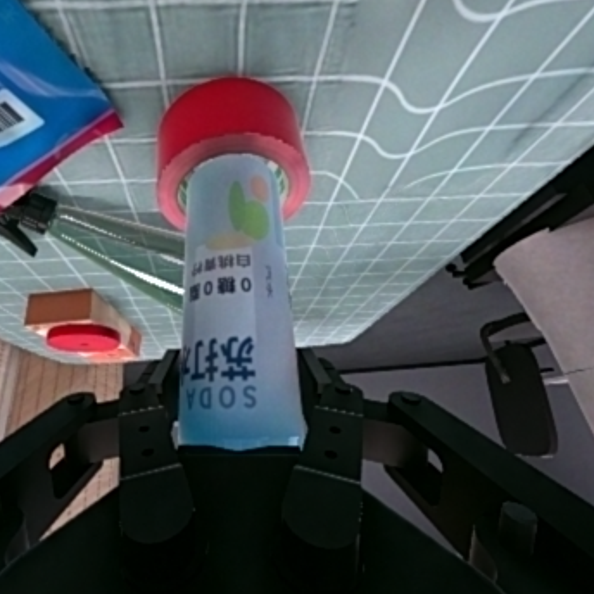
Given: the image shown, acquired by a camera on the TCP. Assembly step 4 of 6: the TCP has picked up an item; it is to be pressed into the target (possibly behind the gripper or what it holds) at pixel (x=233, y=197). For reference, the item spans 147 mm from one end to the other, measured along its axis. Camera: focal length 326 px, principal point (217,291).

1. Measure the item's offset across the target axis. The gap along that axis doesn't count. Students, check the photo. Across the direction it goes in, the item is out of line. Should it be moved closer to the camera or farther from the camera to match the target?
Farther
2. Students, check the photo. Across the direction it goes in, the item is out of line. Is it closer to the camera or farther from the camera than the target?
Closer
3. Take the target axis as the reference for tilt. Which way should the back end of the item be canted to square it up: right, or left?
It should be canted right.
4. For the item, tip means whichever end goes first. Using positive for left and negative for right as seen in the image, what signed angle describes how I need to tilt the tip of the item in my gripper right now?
4°
